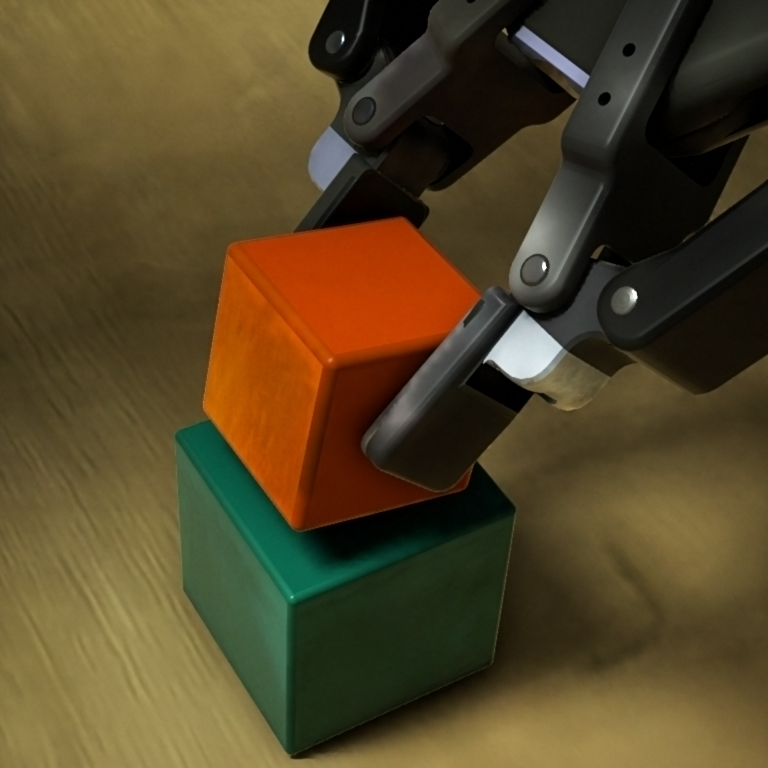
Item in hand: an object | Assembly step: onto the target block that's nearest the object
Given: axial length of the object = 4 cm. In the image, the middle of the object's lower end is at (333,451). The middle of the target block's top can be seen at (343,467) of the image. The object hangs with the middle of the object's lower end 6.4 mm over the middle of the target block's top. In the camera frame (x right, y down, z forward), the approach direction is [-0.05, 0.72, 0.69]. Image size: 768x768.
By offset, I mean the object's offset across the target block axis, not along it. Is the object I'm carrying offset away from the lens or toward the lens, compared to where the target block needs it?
It's offset toward the lens.

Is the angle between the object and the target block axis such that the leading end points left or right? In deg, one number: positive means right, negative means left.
-7.7

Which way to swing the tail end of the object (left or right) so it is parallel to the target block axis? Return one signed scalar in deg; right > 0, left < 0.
-7.7

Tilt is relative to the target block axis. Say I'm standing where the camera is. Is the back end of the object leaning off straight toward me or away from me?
Away

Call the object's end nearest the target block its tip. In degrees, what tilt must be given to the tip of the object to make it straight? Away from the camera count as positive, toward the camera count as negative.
+7.5°

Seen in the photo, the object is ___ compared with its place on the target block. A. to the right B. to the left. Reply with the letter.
B

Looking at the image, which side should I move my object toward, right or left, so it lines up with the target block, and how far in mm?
Right, 2.1 mm

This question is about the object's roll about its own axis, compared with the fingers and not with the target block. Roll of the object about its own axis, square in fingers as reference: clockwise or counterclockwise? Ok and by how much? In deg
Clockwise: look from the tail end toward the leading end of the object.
counterclockwise, 0.2°

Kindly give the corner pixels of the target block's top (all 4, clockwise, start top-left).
(171,429), (388,350), (521,507), (290,603)

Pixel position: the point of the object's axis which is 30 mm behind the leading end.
(360,325)

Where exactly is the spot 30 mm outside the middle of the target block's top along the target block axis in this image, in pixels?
(349,355)

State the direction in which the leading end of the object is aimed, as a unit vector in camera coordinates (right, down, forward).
[-0.19, 0.79, 0.58]

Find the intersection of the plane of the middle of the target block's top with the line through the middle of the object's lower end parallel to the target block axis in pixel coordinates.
(332,474)

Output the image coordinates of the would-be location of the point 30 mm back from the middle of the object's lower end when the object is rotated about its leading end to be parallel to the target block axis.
(338,336)
